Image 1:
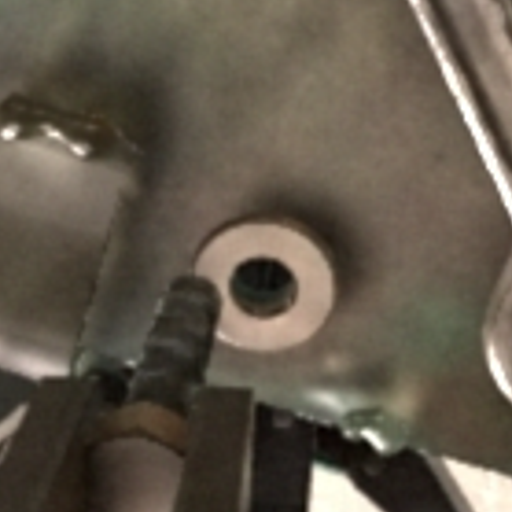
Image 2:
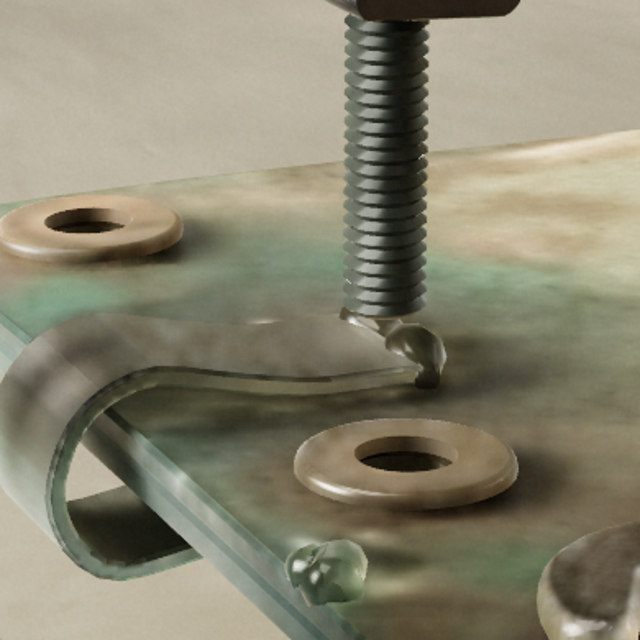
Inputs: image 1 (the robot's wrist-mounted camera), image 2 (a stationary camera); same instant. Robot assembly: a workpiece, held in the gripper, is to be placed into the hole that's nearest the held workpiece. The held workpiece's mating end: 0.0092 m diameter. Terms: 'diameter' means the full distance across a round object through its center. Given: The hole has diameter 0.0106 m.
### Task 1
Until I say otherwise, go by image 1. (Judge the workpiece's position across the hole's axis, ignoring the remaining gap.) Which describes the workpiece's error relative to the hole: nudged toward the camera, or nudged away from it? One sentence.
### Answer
It's nudged toward the camera.

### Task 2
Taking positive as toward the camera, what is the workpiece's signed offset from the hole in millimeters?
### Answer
+1.8 mm

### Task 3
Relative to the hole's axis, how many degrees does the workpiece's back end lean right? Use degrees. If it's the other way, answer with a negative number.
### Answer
1

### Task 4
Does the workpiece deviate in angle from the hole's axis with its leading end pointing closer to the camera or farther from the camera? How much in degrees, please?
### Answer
closer, 1°

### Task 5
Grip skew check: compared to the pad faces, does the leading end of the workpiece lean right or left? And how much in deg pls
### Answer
right, 2°
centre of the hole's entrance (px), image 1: [263, 287]
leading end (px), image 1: [193, 299]
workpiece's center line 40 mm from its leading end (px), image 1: [146, 455]
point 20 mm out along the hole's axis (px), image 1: [248, 349]
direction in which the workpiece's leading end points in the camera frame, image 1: [0.08, -0.43, 0.90]
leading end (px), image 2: [384, 308]
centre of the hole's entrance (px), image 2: [406, 454]
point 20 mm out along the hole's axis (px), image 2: [409, 276]
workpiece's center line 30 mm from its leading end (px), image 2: [386, 41]
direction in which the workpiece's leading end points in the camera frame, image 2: [0.01, 0.94, 0.35]
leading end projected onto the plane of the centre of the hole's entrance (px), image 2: [382, 423]
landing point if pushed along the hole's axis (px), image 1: [206, 260]

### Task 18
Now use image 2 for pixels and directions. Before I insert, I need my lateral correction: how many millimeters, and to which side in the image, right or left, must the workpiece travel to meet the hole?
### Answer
2.6 mm, right

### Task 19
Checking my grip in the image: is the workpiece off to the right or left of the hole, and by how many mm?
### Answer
Left, 2.6 mm
